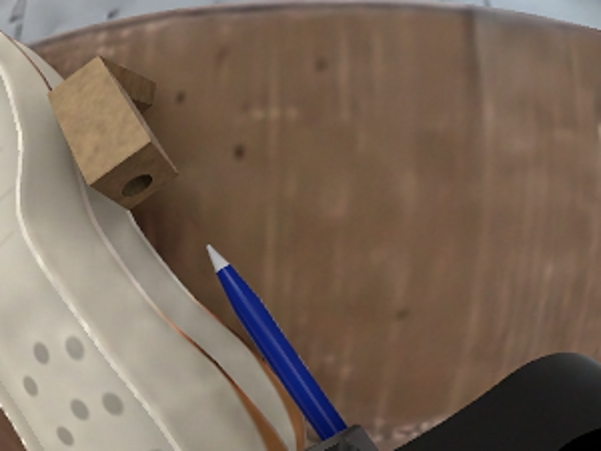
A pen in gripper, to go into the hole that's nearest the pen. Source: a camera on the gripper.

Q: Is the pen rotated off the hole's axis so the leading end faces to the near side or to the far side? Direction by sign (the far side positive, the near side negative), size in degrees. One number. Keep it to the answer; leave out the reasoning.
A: 0

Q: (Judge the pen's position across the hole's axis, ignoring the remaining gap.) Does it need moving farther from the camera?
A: No.

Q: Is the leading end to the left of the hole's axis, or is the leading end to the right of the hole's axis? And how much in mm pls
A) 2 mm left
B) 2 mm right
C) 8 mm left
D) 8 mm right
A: D

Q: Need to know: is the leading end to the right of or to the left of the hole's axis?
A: right
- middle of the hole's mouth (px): (137, 185)
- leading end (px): (208, 245)
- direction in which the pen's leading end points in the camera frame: [-0.54, -0.78, 0.31]
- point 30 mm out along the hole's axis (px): (188, 272)
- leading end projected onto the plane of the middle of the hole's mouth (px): (164, 176)
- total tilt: 0°
